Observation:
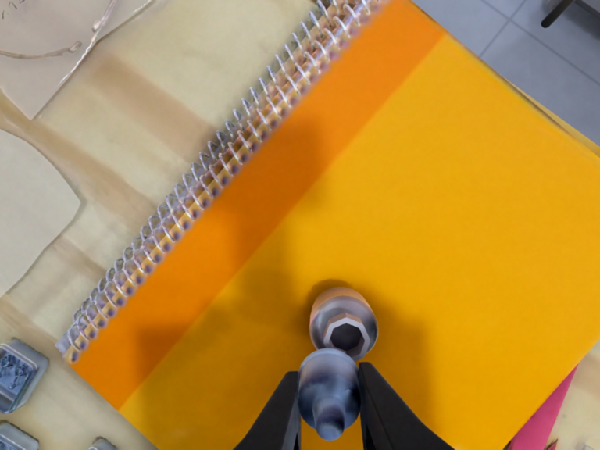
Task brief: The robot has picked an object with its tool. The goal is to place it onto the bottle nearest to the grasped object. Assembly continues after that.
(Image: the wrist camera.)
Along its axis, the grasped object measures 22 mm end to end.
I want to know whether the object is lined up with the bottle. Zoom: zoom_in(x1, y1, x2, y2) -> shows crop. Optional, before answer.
zoom_in(210, 250, 410, 450)
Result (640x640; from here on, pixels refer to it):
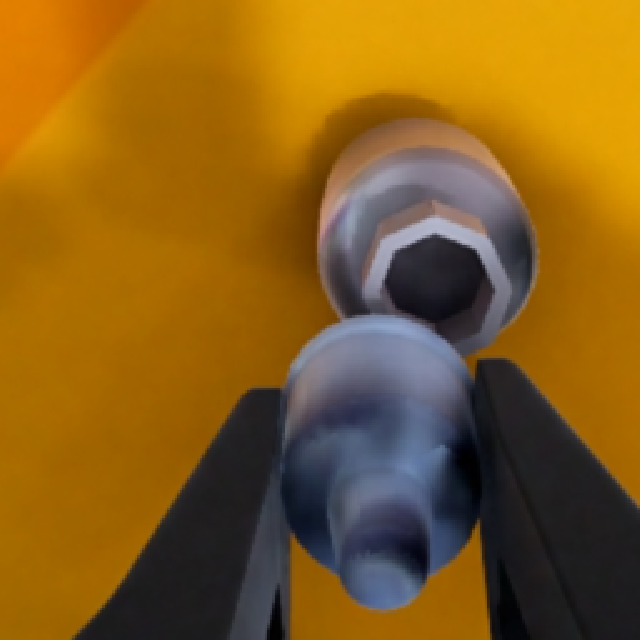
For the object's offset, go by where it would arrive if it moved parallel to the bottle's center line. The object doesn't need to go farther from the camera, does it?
No, it doesn't.
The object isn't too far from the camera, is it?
Yes, it is.
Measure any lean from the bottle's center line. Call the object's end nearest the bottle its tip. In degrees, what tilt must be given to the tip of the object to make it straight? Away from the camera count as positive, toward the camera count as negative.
+11°
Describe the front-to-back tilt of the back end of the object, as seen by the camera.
Leaning away from the camera
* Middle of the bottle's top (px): (437, 290)
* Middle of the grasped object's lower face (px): (381, 406)
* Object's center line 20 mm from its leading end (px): (384, 560)
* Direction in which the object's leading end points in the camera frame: [0.06, -0.16, 0.99]
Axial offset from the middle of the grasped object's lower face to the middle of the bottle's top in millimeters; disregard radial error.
Unclear when looking along the axis: probably 0 to 12 mm. A look from the side would help.
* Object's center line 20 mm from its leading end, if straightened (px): (384, 504)
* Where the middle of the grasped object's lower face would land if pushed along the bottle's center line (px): (381, 399)
